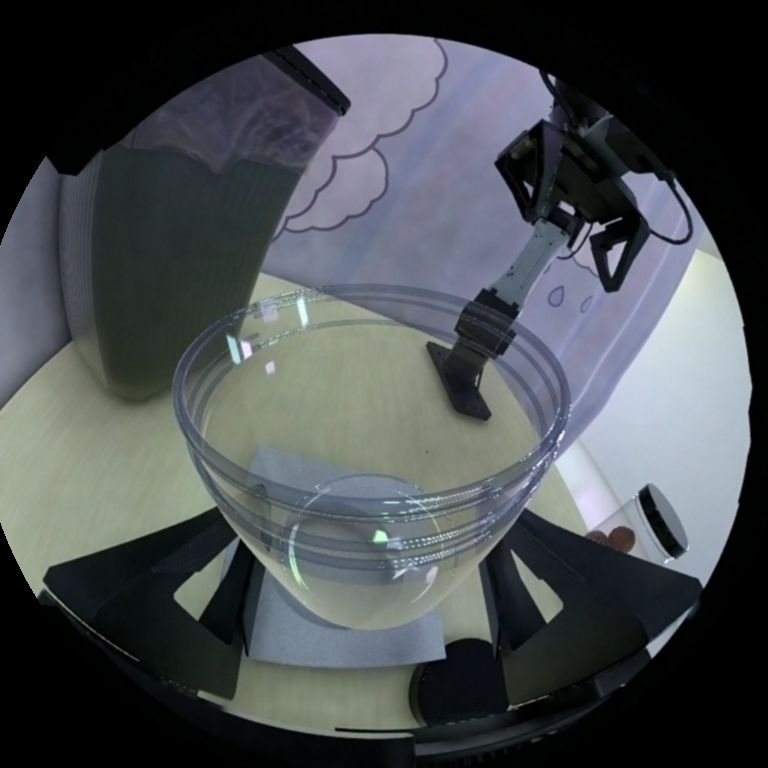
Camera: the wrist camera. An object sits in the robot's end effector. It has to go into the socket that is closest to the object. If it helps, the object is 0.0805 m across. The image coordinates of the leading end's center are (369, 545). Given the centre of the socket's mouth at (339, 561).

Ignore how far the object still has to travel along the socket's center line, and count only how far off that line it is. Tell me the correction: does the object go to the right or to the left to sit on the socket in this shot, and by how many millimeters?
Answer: To the left, 1 millimeter
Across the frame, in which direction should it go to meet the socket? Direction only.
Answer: left
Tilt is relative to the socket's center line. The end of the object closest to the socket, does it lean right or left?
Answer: It leans right.
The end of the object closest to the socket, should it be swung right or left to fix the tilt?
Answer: It should be swung left.
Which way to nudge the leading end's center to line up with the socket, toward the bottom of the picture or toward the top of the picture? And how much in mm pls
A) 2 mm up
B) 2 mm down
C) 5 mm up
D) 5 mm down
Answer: C
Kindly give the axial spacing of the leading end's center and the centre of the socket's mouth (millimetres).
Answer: 43 mm
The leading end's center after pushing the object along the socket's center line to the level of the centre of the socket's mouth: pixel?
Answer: (340, 569)
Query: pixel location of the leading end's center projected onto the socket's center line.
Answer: (367, 535)
